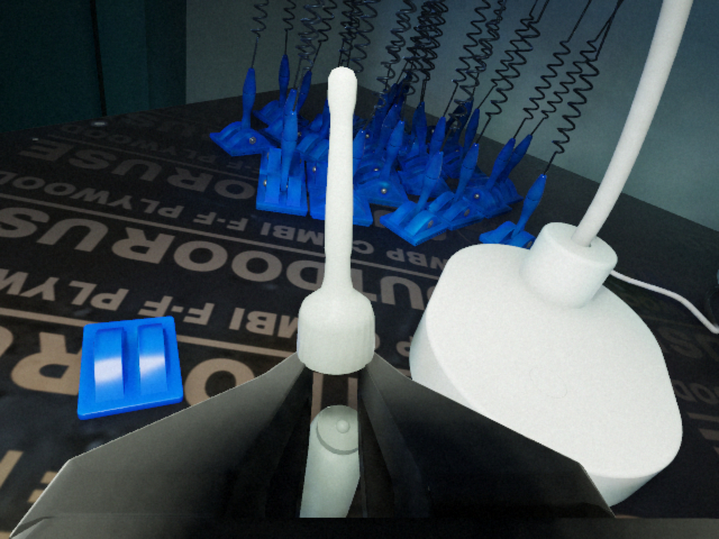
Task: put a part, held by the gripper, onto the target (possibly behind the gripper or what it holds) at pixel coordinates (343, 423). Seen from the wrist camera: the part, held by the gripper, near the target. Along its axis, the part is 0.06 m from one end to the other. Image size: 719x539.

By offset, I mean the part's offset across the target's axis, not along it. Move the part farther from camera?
No
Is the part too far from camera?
Yes
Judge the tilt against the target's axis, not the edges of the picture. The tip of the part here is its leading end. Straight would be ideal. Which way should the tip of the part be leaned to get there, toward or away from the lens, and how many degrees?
Away from the lens, 10°
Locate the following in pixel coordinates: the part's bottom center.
(335, 350)
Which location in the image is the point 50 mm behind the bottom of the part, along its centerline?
(341, 128)
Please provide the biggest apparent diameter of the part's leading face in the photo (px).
78 px
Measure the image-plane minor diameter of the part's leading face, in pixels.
45 px
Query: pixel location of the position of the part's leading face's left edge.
(298, 345)
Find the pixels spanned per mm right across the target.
3.8
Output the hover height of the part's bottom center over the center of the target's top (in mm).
24.0 mm
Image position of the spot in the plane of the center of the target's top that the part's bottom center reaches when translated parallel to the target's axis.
(317, 411)
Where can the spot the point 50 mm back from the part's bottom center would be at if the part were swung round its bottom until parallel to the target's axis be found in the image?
(396, 151)
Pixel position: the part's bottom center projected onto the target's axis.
(365, 363)
